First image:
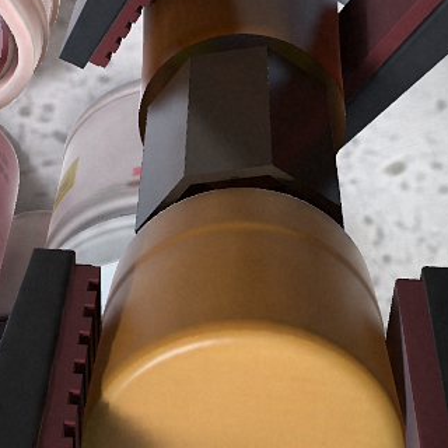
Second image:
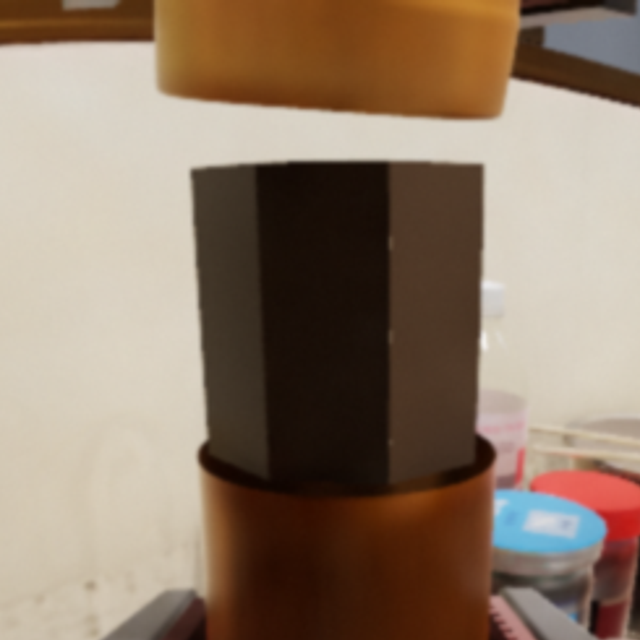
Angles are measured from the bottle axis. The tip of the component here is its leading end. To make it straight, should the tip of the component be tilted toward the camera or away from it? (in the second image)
The tip should be tilted 10° toward the camera.
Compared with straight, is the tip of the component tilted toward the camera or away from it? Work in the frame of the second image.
The tip is tilted 10° away from the camera.
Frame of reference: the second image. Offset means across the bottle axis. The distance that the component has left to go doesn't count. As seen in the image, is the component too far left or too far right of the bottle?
Too far left
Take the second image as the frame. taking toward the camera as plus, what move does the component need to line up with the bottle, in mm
+2.3 mm
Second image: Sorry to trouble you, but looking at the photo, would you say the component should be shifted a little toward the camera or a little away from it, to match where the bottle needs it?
toward
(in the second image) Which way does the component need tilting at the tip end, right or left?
Right
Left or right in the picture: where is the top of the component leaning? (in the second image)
Right
